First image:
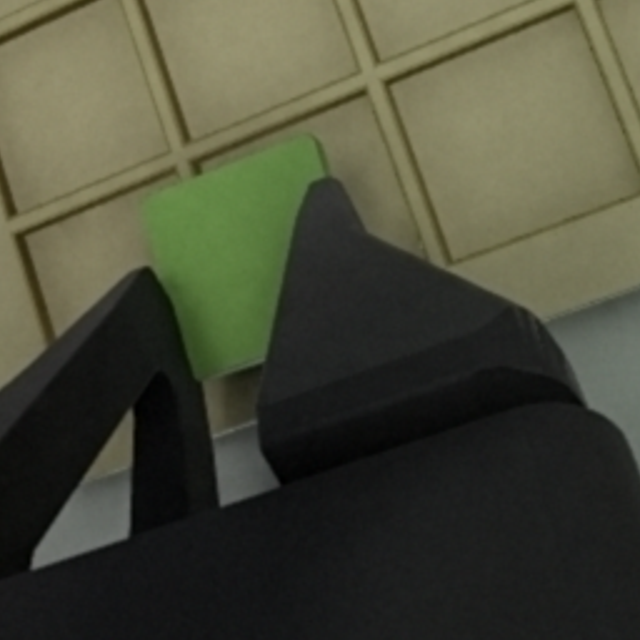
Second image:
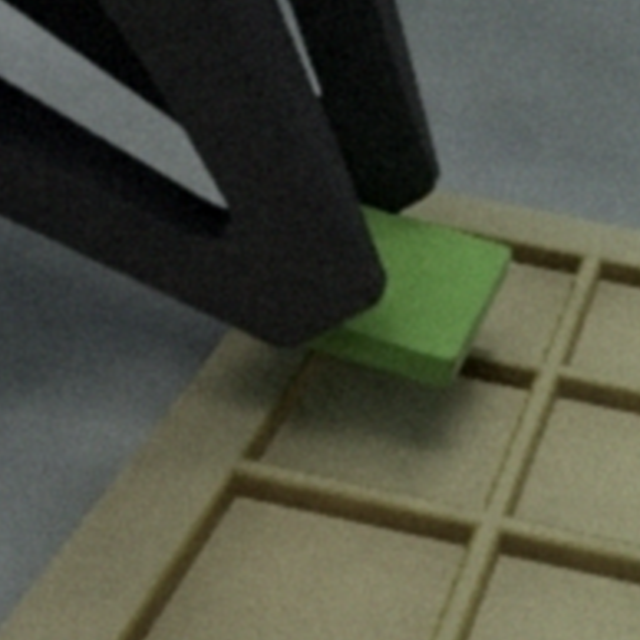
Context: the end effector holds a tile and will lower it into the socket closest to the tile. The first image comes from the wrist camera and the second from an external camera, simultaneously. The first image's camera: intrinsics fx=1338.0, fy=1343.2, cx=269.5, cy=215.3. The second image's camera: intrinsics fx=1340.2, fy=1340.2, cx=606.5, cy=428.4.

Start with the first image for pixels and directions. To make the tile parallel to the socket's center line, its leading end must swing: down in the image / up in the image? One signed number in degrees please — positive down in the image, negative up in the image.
-5
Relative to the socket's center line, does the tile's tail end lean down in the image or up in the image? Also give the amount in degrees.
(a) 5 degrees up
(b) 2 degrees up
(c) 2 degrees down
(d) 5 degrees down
a
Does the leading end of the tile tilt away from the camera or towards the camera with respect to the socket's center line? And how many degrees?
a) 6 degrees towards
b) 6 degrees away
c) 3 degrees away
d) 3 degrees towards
d
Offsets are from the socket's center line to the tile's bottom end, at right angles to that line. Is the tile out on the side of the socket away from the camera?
Yes
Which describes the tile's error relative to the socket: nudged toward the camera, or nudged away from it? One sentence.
It's nudged away from the camera.
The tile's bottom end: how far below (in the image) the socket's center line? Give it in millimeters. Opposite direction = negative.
7
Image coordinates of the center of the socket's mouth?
(306, 214)
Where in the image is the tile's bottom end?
(259, 260)
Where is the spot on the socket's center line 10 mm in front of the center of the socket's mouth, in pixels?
(284, 209)
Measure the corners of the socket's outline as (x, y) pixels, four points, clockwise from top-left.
(190, 161), (364, 88), (430, 270), (249, 337)
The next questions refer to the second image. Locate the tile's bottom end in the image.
(373, 296)
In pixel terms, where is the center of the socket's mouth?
(400, 410)
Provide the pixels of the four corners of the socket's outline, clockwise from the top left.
(330, 326), (537, 370), (482, 508), (244, 456)
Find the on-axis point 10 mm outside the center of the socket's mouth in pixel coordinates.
(404, 337)
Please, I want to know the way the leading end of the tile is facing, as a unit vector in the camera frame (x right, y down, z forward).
[-0.23, 0.76, 0.60]
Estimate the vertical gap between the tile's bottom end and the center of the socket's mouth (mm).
11 mm
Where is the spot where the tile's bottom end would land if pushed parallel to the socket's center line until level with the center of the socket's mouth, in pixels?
(371, 377)
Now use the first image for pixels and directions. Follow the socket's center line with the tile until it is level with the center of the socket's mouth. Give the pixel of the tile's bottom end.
(285, 262)
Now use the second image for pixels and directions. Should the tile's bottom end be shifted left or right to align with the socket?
Right
